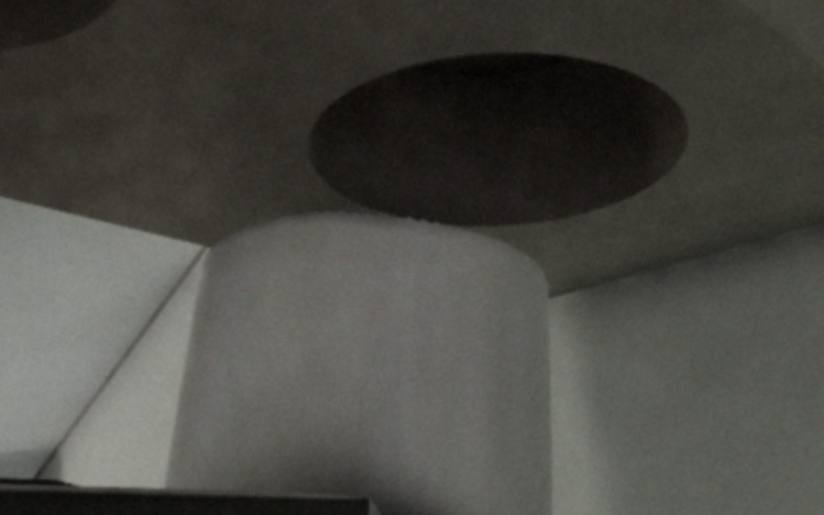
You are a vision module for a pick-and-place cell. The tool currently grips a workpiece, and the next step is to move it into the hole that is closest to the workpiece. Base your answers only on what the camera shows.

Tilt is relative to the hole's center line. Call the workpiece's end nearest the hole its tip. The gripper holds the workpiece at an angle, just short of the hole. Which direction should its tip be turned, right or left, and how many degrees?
Left, 3 degrees

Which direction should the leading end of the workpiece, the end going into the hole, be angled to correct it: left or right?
left

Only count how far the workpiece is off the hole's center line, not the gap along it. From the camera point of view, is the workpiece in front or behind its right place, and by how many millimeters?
Behind, 10.3 mm

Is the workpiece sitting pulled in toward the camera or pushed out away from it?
Pushed out away from the camera, 10.3 mm.

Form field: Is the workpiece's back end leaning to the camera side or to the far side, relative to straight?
The back end leans 2° to the far side.

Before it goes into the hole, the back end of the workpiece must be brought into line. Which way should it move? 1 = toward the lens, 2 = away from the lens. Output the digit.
1

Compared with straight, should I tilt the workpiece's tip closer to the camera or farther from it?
Farther from the camera.

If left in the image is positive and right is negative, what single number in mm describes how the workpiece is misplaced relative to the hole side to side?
+12.9 mm

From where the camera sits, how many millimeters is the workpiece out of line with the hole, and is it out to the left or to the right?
12.9 mm, to the left
